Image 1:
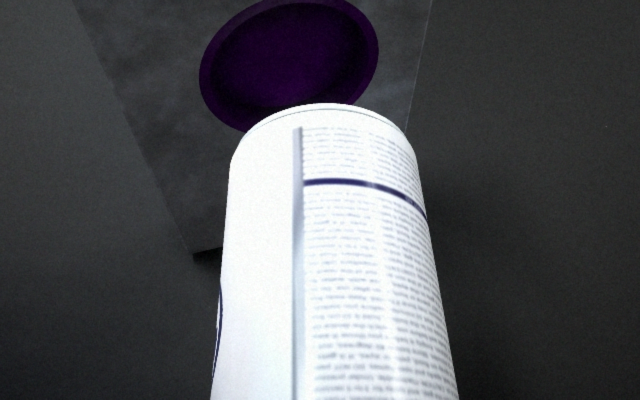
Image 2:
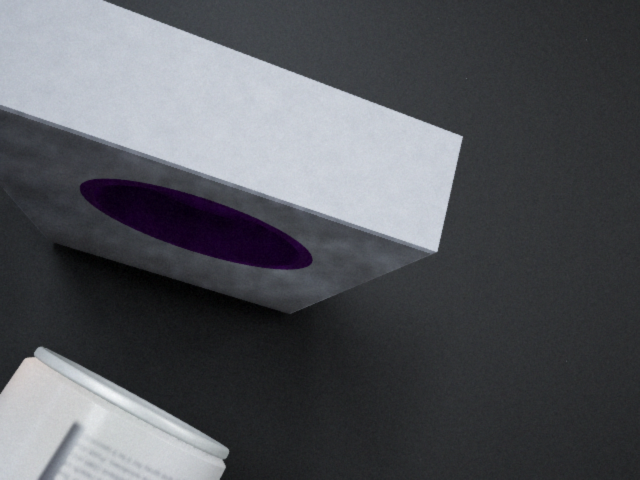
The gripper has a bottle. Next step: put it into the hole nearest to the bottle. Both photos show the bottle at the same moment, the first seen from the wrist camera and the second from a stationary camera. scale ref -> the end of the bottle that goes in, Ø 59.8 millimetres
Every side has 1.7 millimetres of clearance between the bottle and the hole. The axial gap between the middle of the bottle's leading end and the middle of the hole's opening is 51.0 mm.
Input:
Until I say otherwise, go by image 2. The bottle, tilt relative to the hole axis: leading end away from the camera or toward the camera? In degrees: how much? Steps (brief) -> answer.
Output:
If it were straight, the bottle would be seen about 93° from end-on
It's seen about 91° from end-on
Its tail end leans 93 - 91 = 2° toward the camera, so its leading end points away from the camera
So: Away, 2 deg

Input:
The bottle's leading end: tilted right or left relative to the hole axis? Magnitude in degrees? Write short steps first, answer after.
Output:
Leading end at (137, 398)
10 mm back along its center line: (116, 432)
If it were straight, that would be at (124, 436)
The difference has a component of 8.9 px left
At about 3.86 px/mm, that's 8.9 / 3.86 = 2.3 mm
Its tail end leans asin(2.3 / 10) = 13° that way, so its leading end points right
So: Right, 13 deg

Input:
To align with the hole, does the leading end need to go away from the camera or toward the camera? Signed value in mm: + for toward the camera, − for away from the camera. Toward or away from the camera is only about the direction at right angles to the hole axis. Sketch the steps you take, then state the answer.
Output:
Image 2: leading end at (137, 398), hole at (198, 230)
Image 1: leading end at (323, 165), hole at (291, 74)
Let g be the gap along the axis, d the offset away from image 2's camera, and s the offset to the right in image 2
s ≈ -1.5 mm
In image 2 it looks 48.4 mm out along the axis: 0.98 g + 0.22 d = 48.4
In image 1 it looks 30.9 mm out along the axis: 0.7 g + 0.7 d + 0.15 s = 30.9
Solving: g = 50.8 mm, d = -6.3 mm
So: -6.3

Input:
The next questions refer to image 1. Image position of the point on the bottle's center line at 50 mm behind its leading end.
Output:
(329, 308)

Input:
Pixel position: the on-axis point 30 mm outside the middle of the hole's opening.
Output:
(311, 130)

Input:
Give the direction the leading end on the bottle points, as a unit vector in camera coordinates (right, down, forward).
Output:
[-0.03, -0.82, 0.58]

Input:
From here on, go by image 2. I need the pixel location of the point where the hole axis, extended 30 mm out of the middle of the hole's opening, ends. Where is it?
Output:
(166, 326)

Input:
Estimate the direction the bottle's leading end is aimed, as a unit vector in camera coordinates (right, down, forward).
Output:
[0.46, -0.83, 0.32]

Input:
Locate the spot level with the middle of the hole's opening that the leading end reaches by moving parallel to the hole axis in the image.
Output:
(195, 224)

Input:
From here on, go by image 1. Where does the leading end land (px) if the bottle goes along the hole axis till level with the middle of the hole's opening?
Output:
(287, 62)

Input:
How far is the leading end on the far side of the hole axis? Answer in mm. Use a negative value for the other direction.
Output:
-6.5

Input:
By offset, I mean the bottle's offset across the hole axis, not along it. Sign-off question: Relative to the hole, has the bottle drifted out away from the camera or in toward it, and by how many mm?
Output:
In toward the camera, 6.5 mm

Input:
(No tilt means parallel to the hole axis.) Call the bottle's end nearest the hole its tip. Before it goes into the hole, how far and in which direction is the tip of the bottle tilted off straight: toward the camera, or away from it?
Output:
4° away from the camera

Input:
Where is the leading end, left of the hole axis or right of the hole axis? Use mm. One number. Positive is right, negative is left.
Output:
-0.1
